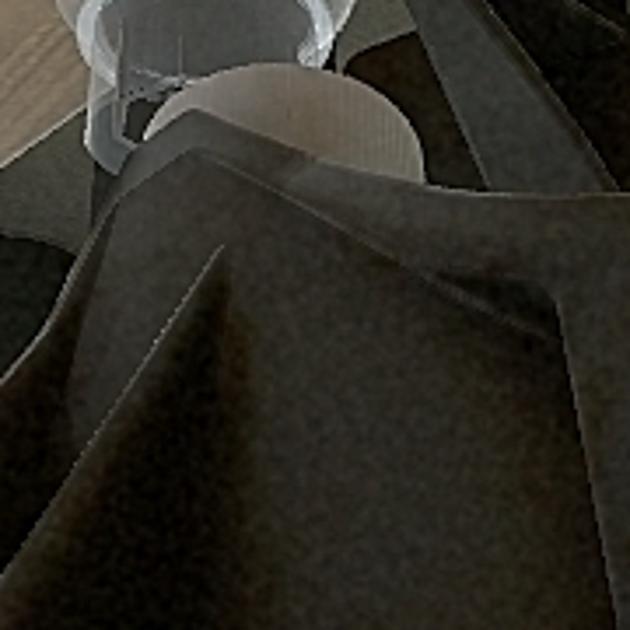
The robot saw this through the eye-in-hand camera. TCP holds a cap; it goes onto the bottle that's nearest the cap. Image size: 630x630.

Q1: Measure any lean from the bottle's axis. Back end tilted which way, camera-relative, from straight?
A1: Toward the camera.
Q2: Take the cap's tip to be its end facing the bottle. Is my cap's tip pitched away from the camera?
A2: Yes.
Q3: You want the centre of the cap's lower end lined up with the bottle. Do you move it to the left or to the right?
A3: left
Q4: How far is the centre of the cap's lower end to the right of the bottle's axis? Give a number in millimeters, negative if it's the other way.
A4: 10.0
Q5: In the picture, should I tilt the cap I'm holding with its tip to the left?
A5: Yes
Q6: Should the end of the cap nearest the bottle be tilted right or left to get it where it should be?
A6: left
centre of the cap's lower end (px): [280, 171]
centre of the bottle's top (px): [204, 126]
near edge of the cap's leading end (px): [286, 62]
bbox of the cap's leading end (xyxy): [140, 62, 422, 258]
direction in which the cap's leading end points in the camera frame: [0.06, -0.70, 0.71]
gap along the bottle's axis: 7.1 mm
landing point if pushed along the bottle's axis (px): [278, 124]
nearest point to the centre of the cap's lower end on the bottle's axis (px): [204, 173]
